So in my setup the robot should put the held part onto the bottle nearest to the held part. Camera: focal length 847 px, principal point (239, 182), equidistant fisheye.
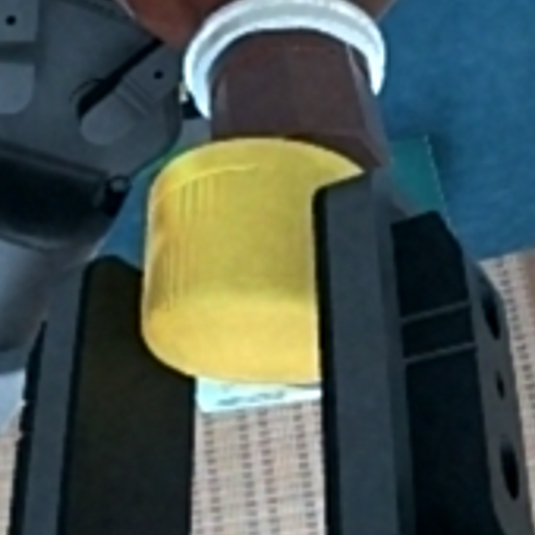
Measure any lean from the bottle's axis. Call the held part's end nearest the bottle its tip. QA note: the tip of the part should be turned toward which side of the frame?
Left
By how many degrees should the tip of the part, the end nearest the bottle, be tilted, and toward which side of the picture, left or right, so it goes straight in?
6° to the left
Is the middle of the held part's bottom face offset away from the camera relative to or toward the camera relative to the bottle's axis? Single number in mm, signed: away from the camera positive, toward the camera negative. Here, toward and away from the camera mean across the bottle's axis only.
-6.2
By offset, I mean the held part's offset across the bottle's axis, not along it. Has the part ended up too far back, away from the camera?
No
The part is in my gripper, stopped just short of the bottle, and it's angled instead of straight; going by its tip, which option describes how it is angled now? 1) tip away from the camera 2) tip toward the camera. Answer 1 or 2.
1
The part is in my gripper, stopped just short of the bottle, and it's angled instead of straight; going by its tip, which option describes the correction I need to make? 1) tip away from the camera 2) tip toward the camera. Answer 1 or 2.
2
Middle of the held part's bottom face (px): (266, 203)
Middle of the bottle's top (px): (304, 178)
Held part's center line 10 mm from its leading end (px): (266, 273)
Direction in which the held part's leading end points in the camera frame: [0.01, -0.83, 0.56]
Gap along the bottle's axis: 6.9 mm
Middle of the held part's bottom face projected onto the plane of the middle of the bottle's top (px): (260, 159)
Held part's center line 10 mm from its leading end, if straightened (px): (275, 273)
